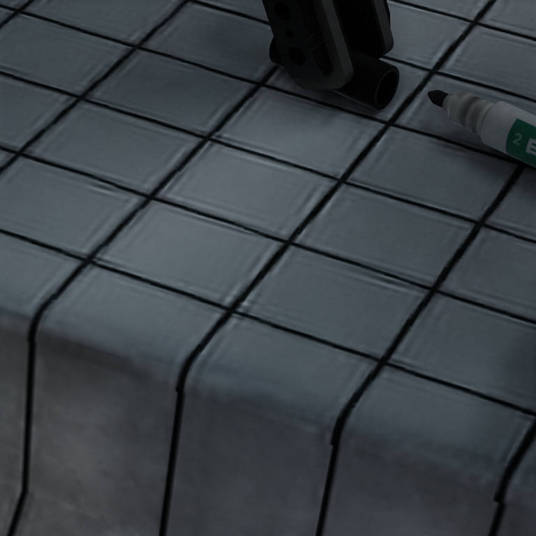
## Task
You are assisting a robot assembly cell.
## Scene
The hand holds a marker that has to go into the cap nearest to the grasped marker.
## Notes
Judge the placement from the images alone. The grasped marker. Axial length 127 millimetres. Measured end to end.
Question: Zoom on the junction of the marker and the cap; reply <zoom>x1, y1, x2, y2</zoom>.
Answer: <zoom>336, 0, 536, 200</zoom>
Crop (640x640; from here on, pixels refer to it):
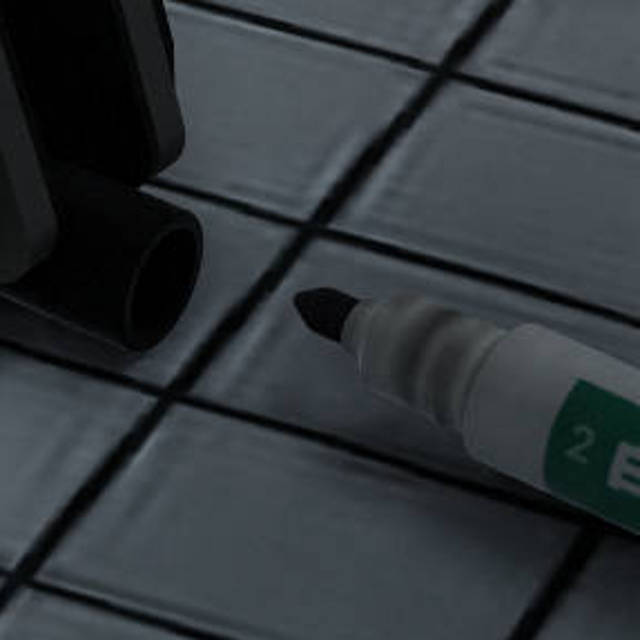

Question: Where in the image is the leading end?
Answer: (296, 297)

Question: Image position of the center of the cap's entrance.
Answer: (163, 283)

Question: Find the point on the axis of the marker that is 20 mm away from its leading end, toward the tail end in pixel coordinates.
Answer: (455, 369)

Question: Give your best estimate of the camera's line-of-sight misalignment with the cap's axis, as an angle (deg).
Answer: 65

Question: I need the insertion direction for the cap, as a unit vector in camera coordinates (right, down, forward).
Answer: [-0.81, -0.39, 0.44]

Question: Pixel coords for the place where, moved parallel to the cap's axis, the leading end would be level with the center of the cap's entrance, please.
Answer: (185, 252)

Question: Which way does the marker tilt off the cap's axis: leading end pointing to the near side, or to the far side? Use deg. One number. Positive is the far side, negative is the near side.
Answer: 4

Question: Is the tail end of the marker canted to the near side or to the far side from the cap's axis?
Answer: near side

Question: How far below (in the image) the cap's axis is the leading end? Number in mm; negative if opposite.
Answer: -4

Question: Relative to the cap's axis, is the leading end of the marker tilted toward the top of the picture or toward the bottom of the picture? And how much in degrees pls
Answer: 1 degree up

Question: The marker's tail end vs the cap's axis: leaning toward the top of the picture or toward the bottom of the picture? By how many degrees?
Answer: 1 degree down

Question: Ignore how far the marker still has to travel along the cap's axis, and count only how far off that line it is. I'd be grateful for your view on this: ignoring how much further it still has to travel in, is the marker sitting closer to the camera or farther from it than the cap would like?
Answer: farther

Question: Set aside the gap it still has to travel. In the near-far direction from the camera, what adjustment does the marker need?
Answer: Move it nearer the camera.
